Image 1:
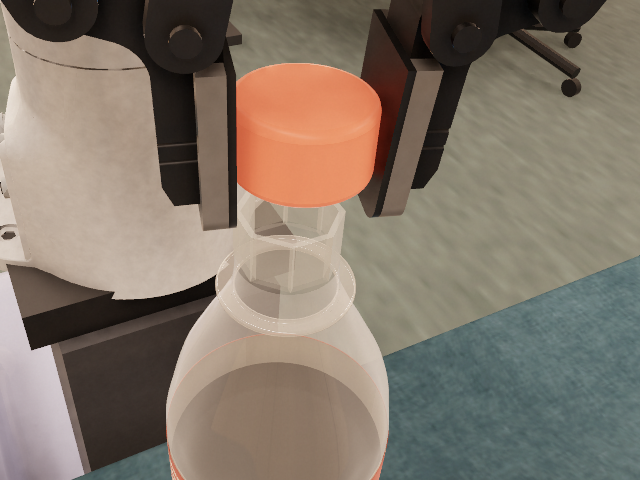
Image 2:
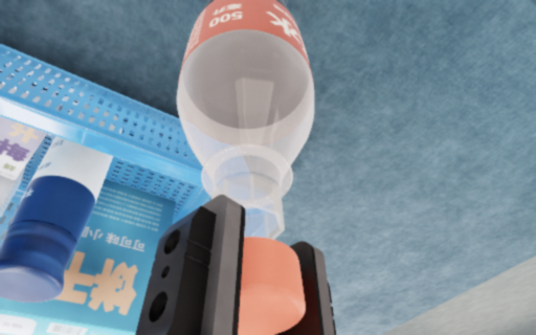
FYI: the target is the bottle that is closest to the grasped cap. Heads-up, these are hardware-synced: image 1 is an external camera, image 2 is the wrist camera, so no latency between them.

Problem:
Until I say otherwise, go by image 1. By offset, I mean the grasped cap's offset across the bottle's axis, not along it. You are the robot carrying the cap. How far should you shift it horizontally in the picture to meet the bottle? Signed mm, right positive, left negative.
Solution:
-1.6 mm
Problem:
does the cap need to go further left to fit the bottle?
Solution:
yes
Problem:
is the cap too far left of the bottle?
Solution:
no
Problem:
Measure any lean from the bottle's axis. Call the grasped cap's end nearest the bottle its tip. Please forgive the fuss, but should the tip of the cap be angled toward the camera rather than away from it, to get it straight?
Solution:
No
